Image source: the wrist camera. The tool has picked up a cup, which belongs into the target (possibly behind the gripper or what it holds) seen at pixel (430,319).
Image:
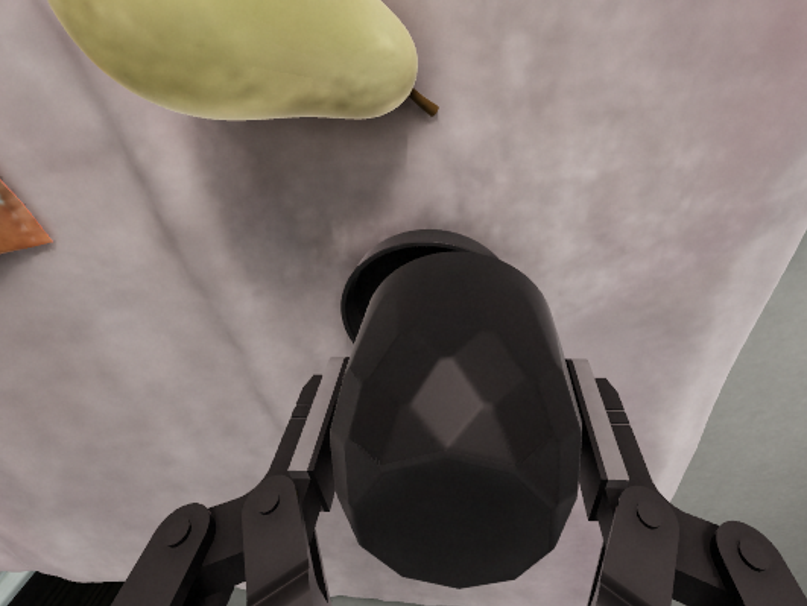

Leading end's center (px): (457, 335)
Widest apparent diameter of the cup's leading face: 189 px
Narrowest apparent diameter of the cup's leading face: 155 px
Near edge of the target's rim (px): (434, 246)
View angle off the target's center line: 42.7 degrees
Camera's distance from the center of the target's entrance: 17.7 cm
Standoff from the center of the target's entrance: 1.86 cm
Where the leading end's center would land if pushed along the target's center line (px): (458, 304)
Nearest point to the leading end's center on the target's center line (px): (426, 351)
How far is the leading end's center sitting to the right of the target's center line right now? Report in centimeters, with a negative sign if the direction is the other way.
+1.24
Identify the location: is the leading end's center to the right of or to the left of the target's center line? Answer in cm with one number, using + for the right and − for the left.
+1.24
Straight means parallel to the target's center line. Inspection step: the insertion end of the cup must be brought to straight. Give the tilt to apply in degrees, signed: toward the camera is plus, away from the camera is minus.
5.6°
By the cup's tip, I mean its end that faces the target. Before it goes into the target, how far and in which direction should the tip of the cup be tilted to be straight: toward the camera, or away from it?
5.6° toward the camera
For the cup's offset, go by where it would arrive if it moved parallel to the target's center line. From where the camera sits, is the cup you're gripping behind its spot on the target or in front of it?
In front
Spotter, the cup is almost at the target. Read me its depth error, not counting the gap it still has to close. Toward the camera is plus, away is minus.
+10.0 mm
